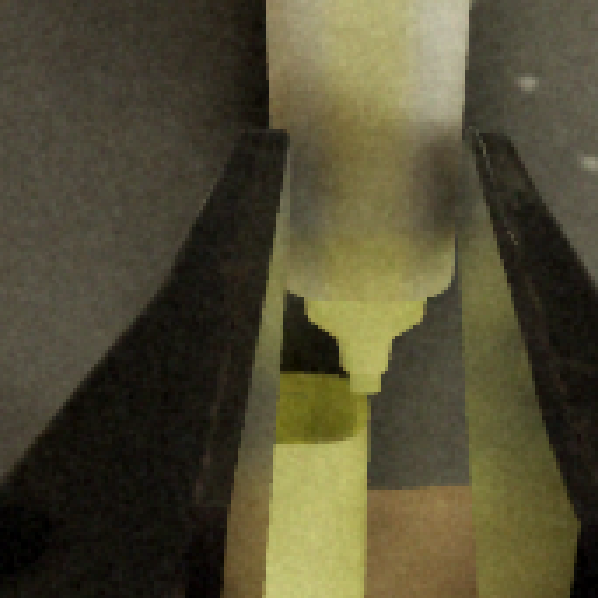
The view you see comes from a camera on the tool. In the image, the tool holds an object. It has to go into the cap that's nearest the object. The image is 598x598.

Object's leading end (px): (364, 390)
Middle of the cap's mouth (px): (288, 407)
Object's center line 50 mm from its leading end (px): (366, 89)
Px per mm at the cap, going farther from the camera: 4.6
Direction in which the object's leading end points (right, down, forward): [0.02, 0.79, 0.61]
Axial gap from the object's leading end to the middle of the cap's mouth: 2 mm
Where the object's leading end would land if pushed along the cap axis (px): (364, 399)
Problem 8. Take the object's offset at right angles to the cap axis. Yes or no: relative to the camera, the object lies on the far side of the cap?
Yes
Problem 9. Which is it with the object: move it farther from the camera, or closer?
Move it closer to the camera, 1 mm.
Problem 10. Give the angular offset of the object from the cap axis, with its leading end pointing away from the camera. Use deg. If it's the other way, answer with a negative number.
+1
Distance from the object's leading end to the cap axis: 11 mm
